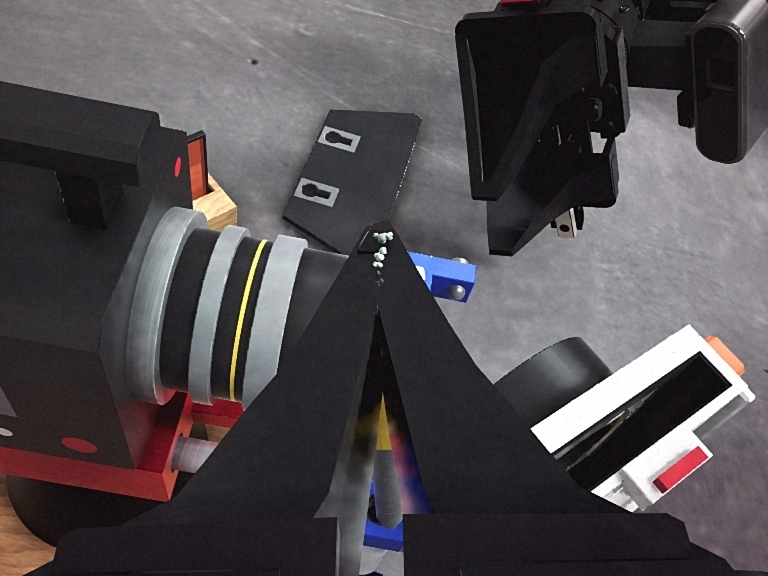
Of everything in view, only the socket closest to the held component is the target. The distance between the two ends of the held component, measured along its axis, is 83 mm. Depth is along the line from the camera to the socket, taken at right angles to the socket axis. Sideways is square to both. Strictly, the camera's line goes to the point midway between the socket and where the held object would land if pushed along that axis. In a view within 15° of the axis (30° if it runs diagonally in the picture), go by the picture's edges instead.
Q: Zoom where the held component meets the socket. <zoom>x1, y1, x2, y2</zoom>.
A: <zoom>320, 430, 460, 570</zoom>
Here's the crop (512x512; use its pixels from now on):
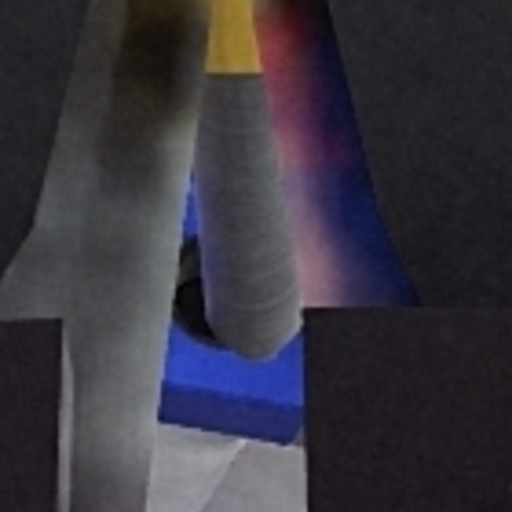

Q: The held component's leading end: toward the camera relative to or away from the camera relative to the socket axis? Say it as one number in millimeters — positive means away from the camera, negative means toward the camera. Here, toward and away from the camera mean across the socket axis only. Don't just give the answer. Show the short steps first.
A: Leading end at (257, 335), socket at (223, 288)
Gap along the axis ≈ 12.0 mm
Pushed straight in, it lands at (232, 387)
Its miss has a component of 84.3 px toward the camera
Scale that way ≈ 12.99 px/mm
Offset = 84.3 / 12.99 = 6.5 mm
=> -6.5

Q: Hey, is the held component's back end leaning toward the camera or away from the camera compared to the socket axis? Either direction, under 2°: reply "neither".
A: neither

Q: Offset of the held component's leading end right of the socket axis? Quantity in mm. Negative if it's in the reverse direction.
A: 3.6

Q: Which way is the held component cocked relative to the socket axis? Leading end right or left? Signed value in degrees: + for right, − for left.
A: 12

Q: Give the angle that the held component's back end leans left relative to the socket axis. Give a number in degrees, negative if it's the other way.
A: 12

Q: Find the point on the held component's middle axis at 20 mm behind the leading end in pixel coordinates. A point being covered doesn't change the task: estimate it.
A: (249, 209)

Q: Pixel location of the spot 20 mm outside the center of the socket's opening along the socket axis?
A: (264, 194)

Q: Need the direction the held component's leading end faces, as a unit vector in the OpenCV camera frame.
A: [0.03, 0.65, 0.76]

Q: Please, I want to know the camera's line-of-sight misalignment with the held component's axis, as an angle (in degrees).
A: 24°

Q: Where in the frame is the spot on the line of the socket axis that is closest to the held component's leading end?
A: (247, 233)
